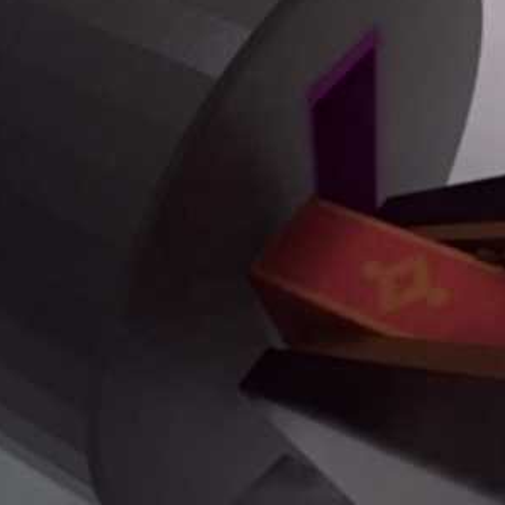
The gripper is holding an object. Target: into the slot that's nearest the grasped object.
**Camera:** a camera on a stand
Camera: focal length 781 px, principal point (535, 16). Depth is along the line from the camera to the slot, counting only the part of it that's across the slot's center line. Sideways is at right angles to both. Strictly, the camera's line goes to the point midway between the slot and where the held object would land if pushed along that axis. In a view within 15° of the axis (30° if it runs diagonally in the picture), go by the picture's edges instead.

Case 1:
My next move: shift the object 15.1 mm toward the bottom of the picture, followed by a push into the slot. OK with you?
No. That move goes the wrong way. Tilt the object's rear end 2.0 degrees toward the bottom of the picture and 13.4 degrees away from the viewer, pivoting on its leading end. Twist it 5.8 degrees clockwise, as seen from its rear end. Move the object 15.1 mm toward the top of the picture. Then guide it straight in.
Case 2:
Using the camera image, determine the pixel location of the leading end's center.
(337, 346)
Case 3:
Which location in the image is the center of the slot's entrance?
(349, 205)
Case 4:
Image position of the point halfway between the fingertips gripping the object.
(398, 350)
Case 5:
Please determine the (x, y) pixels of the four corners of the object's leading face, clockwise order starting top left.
(311, 193), (403, 399), (358, 471), (241, 271)
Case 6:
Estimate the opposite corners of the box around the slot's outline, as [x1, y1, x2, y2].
[311, 44, 376, 340]
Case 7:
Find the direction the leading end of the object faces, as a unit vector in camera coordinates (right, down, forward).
[-0.88, -0.18, 0.44]
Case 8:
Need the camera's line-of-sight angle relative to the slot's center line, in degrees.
68.3
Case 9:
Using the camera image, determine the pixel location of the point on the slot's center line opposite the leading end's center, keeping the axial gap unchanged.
(396, 226)
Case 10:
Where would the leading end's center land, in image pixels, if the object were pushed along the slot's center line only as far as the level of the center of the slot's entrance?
(288, 322)
